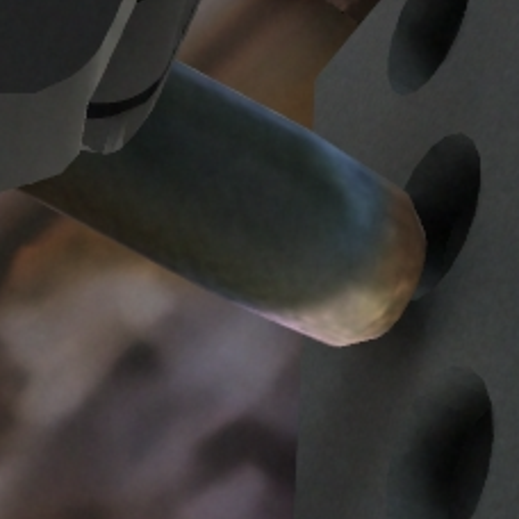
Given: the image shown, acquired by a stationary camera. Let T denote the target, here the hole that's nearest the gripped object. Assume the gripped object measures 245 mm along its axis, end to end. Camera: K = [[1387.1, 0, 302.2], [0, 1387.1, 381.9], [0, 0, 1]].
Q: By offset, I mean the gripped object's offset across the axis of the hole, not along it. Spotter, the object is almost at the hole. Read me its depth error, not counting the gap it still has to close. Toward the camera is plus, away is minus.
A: +5.3 mm
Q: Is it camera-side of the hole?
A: Yes.
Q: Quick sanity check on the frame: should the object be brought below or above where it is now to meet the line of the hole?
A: Above
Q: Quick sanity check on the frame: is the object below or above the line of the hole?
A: Below
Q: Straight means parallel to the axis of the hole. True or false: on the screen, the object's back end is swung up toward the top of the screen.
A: True
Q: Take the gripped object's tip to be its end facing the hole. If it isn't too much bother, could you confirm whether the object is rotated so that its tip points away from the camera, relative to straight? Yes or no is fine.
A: No
